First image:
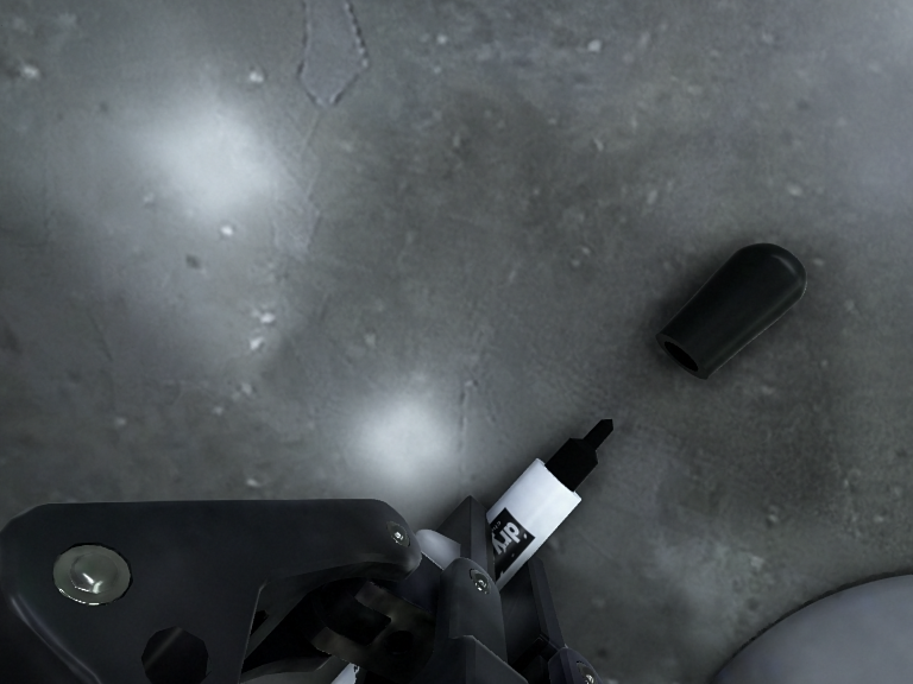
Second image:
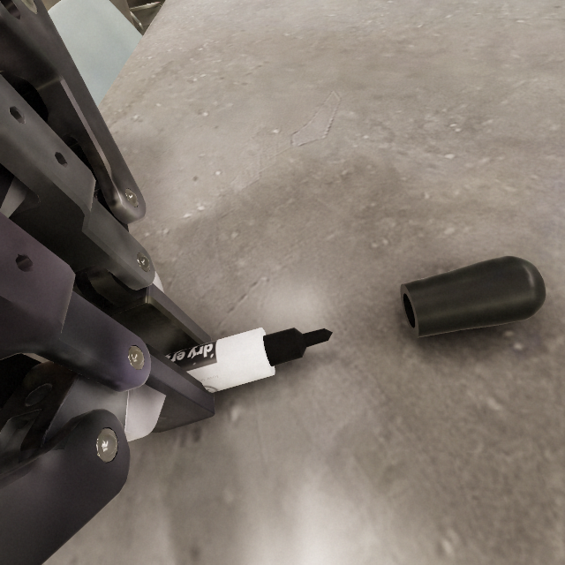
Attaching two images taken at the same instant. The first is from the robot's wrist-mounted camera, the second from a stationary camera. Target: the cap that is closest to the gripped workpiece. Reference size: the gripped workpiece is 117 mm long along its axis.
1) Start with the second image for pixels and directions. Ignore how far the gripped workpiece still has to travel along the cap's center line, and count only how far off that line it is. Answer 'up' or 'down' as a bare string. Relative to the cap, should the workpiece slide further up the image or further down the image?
up

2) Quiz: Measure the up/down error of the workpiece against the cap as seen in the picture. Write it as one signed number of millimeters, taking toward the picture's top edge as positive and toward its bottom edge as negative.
-1.5 mm

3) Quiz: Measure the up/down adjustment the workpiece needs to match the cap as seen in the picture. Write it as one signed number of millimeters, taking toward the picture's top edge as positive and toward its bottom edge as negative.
+1.5 mm

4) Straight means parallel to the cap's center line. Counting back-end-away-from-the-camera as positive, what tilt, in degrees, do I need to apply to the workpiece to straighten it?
3 degrees

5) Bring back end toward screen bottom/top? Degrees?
Toward screen top, 3°

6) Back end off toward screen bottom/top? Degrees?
Toward screen bottom, 3°

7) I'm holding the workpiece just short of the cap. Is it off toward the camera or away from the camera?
It's off away from the camera.
